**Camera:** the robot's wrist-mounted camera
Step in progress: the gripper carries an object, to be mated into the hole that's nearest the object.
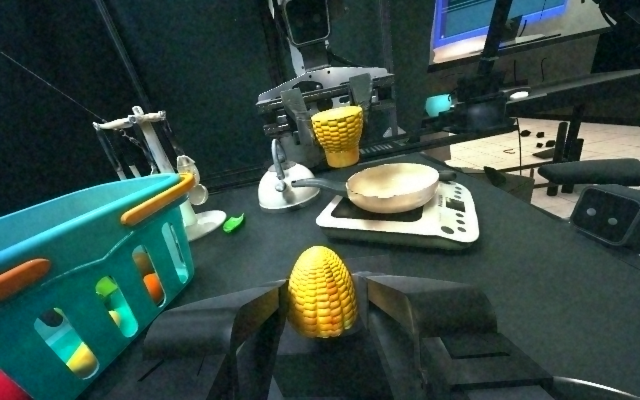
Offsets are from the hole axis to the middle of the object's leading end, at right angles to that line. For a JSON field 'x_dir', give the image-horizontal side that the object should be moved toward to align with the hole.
right
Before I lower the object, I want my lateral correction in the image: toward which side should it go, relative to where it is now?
The right.
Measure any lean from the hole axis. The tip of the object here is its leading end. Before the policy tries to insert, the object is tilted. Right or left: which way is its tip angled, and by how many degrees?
Left, 8.3 degrees
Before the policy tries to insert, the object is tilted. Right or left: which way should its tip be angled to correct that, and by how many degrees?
Right, 8.3 degrees
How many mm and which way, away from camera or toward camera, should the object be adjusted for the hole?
19.6 mm away from the camera.
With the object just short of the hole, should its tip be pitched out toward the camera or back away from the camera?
Back away from the camera
